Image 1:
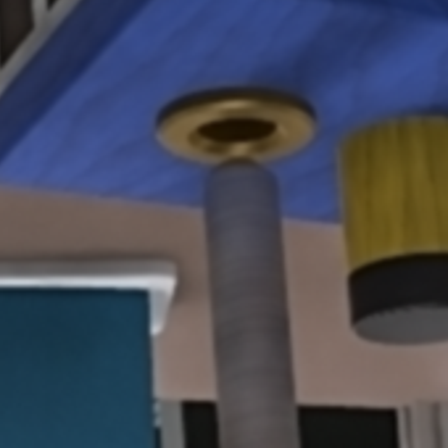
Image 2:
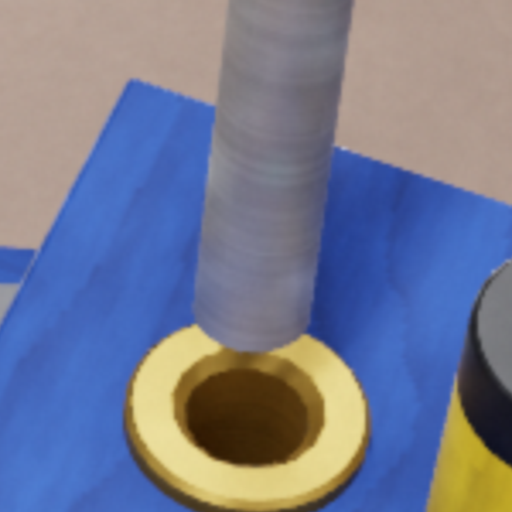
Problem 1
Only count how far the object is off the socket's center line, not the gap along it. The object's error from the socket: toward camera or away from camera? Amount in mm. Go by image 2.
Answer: Away from camera, 3.0 mm.
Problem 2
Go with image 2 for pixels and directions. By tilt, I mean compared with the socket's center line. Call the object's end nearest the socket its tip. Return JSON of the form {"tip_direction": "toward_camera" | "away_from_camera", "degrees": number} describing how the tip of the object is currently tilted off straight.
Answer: {"tip_direction": "toward_camera", "degrees": 7}
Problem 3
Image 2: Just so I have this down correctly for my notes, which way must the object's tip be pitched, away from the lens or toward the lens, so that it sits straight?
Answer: Away
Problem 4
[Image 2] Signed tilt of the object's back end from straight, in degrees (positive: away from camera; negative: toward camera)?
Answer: +7°
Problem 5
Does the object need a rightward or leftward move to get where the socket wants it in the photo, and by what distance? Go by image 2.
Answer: Rightward, 0.9 mm
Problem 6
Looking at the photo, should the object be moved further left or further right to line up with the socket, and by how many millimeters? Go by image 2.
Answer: Further right, 0.9 mm
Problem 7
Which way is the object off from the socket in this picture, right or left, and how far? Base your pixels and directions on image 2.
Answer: Left, 0.9 mm
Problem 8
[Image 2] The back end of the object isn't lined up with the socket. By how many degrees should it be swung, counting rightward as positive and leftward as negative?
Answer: +2°
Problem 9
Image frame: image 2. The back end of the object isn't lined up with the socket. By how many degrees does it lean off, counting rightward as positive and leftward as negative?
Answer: -2°
